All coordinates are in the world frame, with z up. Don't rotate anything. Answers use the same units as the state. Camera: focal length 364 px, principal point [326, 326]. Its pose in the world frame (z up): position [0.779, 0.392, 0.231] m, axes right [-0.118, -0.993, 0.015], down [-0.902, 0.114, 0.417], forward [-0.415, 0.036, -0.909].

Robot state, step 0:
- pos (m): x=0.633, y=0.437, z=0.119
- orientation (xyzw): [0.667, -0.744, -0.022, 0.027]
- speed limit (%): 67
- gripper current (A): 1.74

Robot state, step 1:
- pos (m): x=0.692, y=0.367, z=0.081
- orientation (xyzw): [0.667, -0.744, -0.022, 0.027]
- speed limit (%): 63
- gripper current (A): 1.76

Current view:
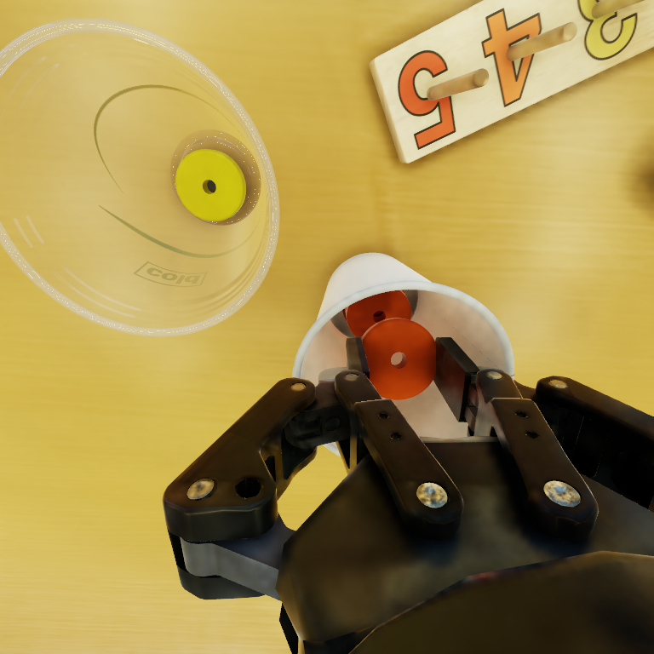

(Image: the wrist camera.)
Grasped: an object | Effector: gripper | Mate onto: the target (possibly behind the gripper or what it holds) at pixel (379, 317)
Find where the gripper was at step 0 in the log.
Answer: x=0.633, y=0.437, z=0.119
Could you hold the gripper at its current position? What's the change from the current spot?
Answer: x=0.000, y=0.000, z=0.000
